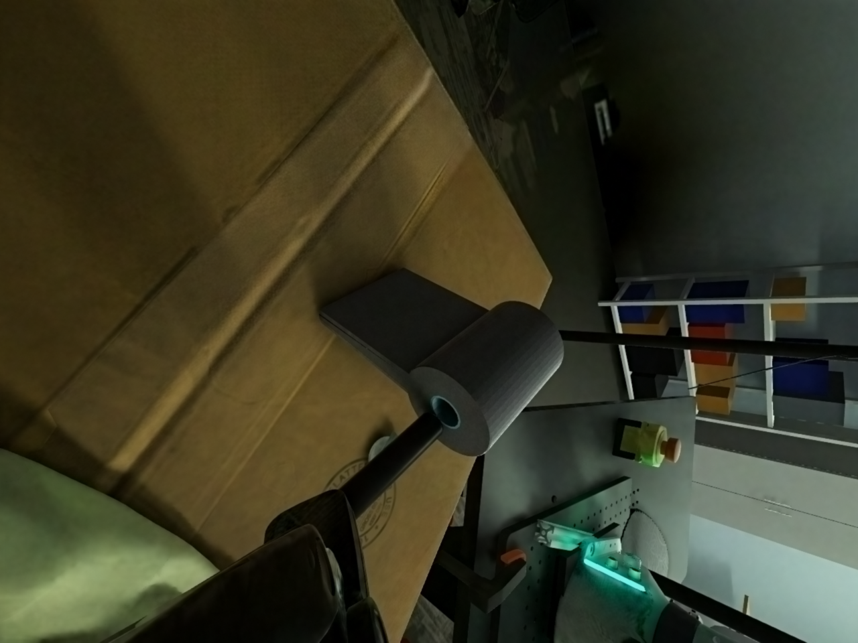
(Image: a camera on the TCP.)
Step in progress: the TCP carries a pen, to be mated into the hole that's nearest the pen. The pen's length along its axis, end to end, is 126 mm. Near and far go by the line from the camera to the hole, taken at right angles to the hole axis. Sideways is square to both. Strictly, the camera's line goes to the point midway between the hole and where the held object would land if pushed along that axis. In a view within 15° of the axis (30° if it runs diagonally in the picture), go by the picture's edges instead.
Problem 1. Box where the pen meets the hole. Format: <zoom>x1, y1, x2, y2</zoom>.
<zoom>340, 380, 470, 510</zoom>
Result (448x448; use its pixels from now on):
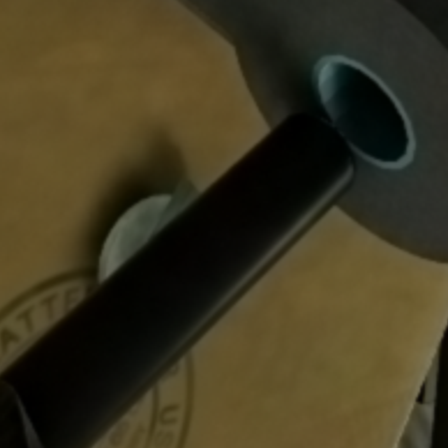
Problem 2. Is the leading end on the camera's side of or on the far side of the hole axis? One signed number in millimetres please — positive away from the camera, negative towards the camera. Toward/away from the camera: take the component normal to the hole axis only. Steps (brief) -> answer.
Leading end at (327, 144), hole at (362, 112)
Gap along the axis ≈ 1.1 mm
Pushed straight in, it lands at (333, 139)
Its miss has a component of 39.0 px away from the camera
Scale that way ≈ 4.55 px/mm
Offset = 39.0 / 4.55 = 8.6 mm
Answer: 8.6
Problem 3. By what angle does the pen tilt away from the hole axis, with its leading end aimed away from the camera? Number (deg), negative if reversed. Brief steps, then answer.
Leading end at (327, 144)
30 mm back along its center line: (130, 332)
If it were straight, that would be at (126, 333)
The difference has a component of 4.3 px towards the camera
At about 3.23 px/mm, that's 4.3 / 3.23 = 1.3 mm
Its tail end leans asin(1.3 / 30) = 2° that way, so its leading end points away from the camera
Answer: 2
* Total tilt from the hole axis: 3°
